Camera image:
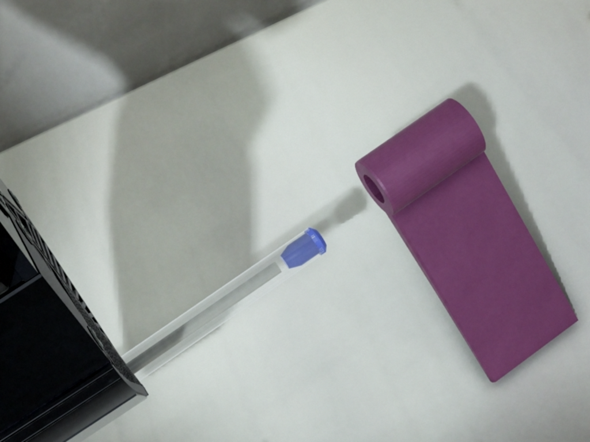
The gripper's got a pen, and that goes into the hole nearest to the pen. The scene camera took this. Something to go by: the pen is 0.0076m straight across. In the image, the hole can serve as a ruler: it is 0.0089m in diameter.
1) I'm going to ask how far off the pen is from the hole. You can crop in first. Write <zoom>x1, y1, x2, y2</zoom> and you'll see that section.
<zoom>150, 60, 420, 330</zoom>
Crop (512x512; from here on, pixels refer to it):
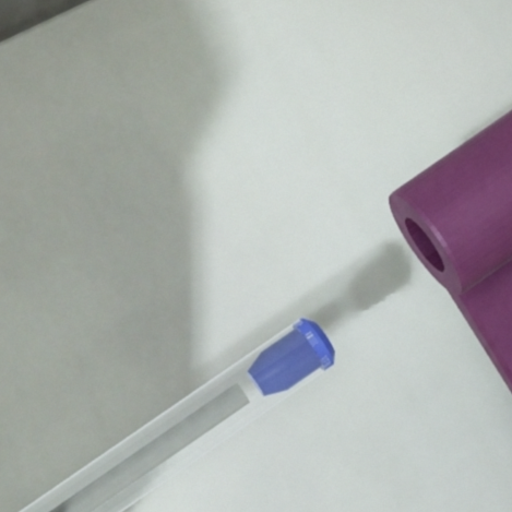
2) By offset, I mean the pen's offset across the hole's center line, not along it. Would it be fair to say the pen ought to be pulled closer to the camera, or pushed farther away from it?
pushed
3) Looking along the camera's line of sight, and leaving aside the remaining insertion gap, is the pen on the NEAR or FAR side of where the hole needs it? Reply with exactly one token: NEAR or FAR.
NEAR
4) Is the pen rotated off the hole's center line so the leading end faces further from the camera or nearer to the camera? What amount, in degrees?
1° nearer
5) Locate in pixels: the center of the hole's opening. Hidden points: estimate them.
x=424, y=244
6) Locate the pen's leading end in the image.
x=323, y=336
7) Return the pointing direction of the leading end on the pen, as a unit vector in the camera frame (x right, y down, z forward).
[0.82, -0.56, 0.12]
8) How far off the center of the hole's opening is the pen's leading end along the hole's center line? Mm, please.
18.7 mm
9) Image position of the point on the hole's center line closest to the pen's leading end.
x=311, y=323
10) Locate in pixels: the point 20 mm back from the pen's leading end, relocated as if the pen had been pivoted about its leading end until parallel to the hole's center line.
x=199, y=423
